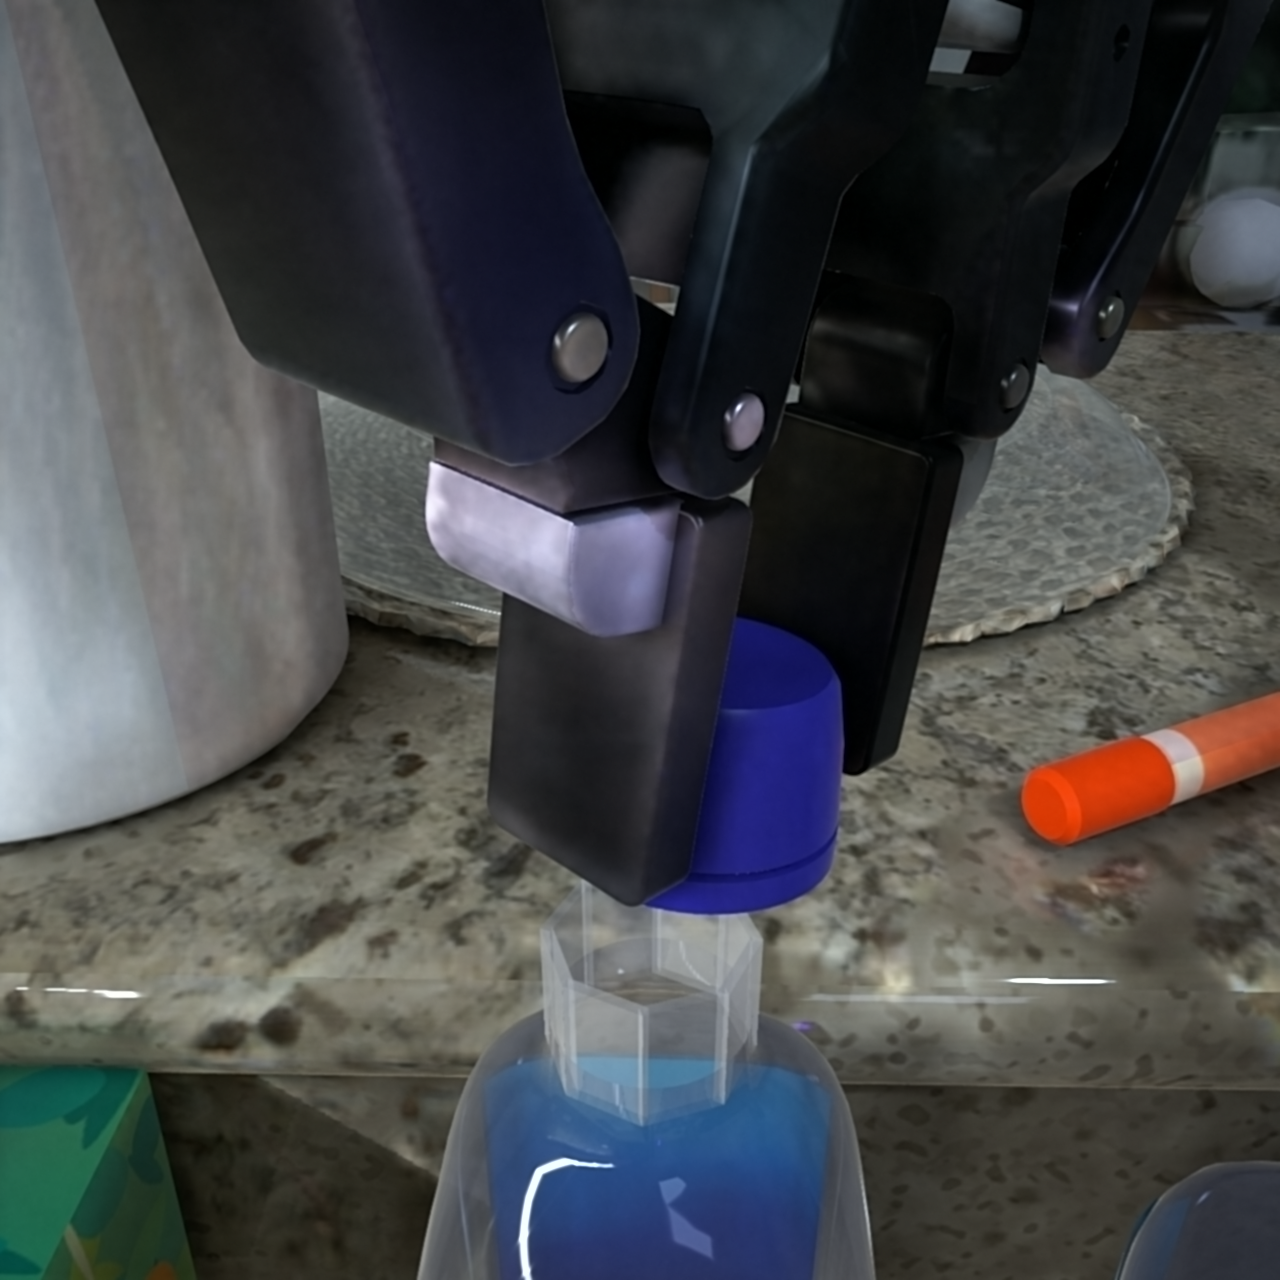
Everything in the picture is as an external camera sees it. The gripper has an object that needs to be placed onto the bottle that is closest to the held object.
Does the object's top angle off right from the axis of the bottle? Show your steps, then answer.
Bottom at (688, 836)
10 mm back along its center line: (698, 755)
If it were straight, that would be at (690, 760)
The difference has a component of 8.4 px right
At about 9.47 px/mm, that's 8.4 / 9.47 = 0.9 mm
Its top leans asin(0.9 / 10) = 5° that way, so its bottom points left
Answer: yes
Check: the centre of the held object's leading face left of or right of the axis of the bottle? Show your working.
Bottom at (688, 836), bottle at (651, 933)
Gap along the axis ≈ 16.7 mm
Pushed straight on, it lands at (685, 953)
Its miss has a component of 34.4 px right
Scale that way ≈ 8.56 px/mm
Offset = 34.4 / 8.56 = 4.0 mm
Answer: right
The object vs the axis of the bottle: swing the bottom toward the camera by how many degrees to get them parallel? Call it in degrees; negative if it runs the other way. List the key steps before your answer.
Bottom at (688, 836)
10 mm back along its center line: (698, 755)
If it were straight, that would be at (690, 760)
The difference has a component of 5.4 px away from the camera
At about 5.25 px/mm, that's 5.4 / 5.25 = 1.0 mm
Its top leans asin(1.0 / 10) = 6° that way, so its bottom points toward the camera
Answer: -6
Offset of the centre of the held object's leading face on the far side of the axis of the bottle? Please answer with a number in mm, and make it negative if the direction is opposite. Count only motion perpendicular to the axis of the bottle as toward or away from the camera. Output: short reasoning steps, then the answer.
Bottom at (688, 836), bottle at (651, 933)
Gap along the axis ≈ 16.7 mm
Pushed straight on, it lands at (685, 953)
Its miss has a component of 19.2 px toward the camera
Scale that way ≈ 5.9 px/mm
Offset = 19.2 / 5.9 = 3.3 mm
Answer: -3.3
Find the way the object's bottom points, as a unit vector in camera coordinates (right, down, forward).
[-0.09, 0.92, 0.38]
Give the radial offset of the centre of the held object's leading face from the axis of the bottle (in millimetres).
5.2
